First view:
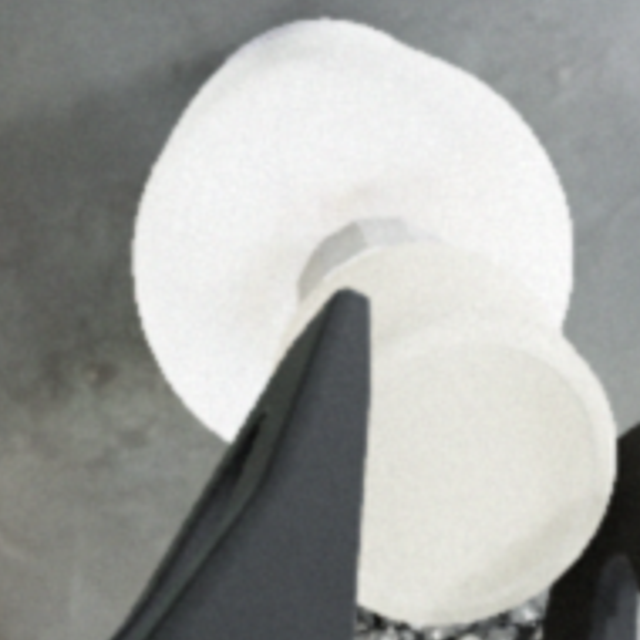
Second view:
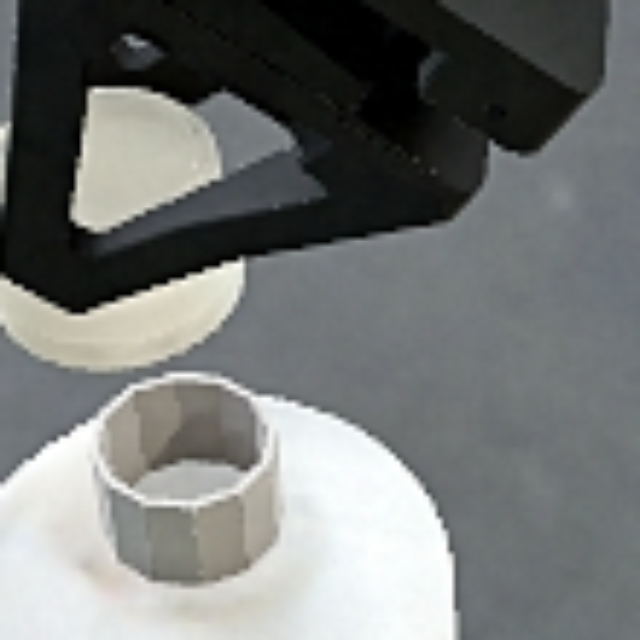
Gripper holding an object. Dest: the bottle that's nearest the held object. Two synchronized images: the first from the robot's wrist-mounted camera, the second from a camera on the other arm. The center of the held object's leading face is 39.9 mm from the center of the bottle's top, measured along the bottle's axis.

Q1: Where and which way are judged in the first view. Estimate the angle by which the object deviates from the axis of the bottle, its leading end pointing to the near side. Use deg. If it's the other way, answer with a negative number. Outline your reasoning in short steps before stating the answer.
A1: Leading end at (420, 387)
20 mm back along its center line: (452, 456)
If it were straight, that would be at (448, 459)
The difference has a component of 0.7 px to the near side
At about 7.89 px/mm, that's 0.7 / 7.89 = 0.1 mm
Its back end leans asin(0.1 / 20) = 0° that way
=> 0

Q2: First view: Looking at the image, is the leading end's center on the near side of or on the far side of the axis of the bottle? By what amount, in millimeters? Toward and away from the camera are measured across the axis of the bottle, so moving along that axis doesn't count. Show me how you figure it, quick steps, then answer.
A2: The first view: leading end at (420, 387), bottle at (393, 334)
The second view: leading end at (120, 285), bottle at (183, 439)
Let g be the gap along the axis, d the offset away from the first view's camera, and s the offset to the right in the first view
s ≈ 0.8 mm
In the first view it looks 7.9 mm out along the axis: 0.38 g + 0.93 d - 0.01 s = 7.9
In the second view it looks 25.2 mm out along the axis: 0.7 g + 0.41 d + 0.59 s = 25.2
Solving: g = 39.9 mm, d = -7.8 mm
=> Near side, 7.8 mm

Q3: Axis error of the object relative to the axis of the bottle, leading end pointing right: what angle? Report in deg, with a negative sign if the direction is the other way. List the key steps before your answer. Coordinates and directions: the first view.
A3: Leading end at (420, 387)
20 mm back along its center line: (452, 456)
If it were straight, that would be at (448, 459)
The difference has a component of 3.9 px right
At about 8.91 px/mm, that's 3.9 / 8.91 = 0.4 mm
Its back end leans asin(0.4 / 20) = 1° that way, so its leading end points left
=> -1

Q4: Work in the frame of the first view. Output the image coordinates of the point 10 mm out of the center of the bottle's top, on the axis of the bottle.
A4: (402, 355)

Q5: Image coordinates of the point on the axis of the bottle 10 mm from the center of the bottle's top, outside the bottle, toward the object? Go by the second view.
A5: (177, 398)

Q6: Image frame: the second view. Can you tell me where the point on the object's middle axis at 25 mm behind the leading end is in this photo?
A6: (99, 161)

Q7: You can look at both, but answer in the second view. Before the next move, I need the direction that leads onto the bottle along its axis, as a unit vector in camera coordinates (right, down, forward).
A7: [-0.02, 0.58, 0.82]

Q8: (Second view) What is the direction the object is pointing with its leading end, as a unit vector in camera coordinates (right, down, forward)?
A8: [-0.01, 0.59, 0.81]

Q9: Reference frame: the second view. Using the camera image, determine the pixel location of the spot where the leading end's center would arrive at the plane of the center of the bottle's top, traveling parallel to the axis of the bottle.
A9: (146, 459)

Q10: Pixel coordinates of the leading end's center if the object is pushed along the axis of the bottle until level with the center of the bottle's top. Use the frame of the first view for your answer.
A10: (383, 293)
